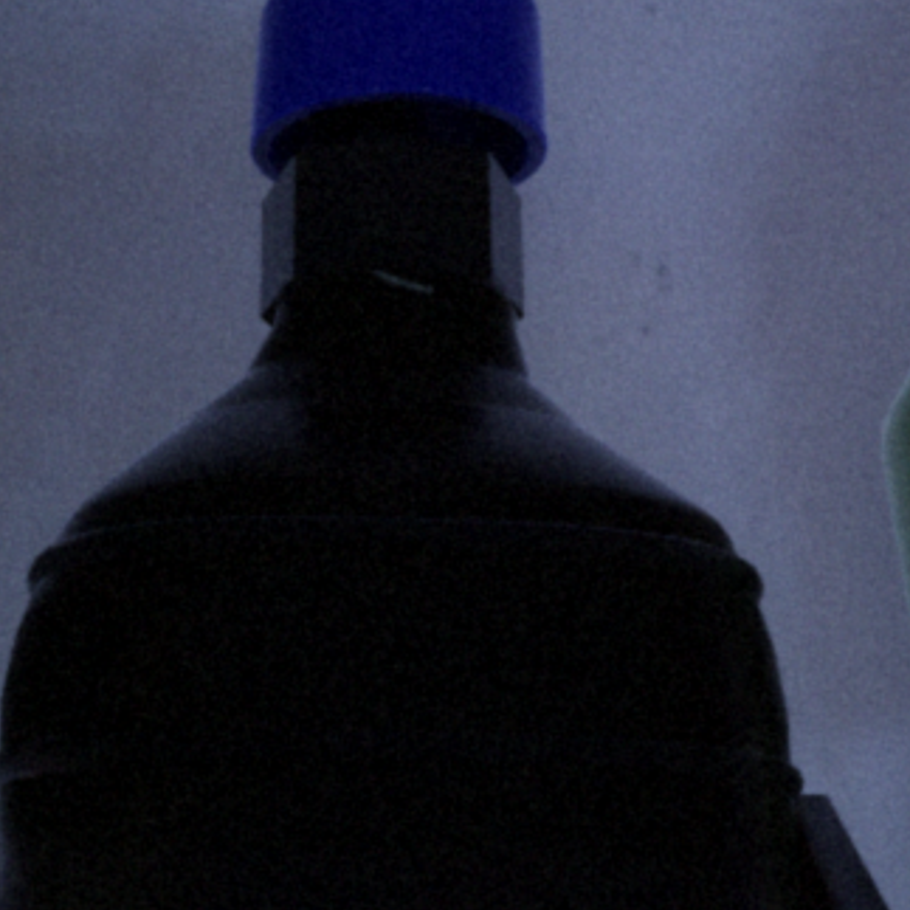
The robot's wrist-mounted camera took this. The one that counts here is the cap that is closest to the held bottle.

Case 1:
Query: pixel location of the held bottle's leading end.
[391, 198]

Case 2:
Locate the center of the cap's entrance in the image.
[397, 157]

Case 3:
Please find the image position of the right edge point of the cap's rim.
[528, 156]

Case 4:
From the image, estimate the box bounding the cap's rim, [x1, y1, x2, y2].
[268, 100, 528, 205]

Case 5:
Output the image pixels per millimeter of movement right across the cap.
9.1

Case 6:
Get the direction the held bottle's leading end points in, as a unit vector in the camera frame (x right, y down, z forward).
[0.01, -0.96, 0.27]

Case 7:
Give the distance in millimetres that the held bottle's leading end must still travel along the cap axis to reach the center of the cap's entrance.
7.0 mm

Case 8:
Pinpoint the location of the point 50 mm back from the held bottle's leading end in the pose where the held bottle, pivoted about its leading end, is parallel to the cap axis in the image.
[386, 669]

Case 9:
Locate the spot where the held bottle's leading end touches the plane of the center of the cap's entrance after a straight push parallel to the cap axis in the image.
[391, 136]

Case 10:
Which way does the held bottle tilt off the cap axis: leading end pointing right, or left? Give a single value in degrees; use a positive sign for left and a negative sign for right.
0.4

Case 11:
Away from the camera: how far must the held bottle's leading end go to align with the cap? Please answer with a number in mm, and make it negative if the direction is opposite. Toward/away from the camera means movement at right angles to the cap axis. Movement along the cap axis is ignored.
5.4

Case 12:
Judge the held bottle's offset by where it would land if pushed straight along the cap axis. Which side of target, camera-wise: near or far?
Near.

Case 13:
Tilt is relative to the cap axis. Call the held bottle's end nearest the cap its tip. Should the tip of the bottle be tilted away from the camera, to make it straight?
No

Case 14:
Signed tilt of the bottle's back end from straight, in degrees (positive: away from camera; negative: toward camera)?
-7.5°
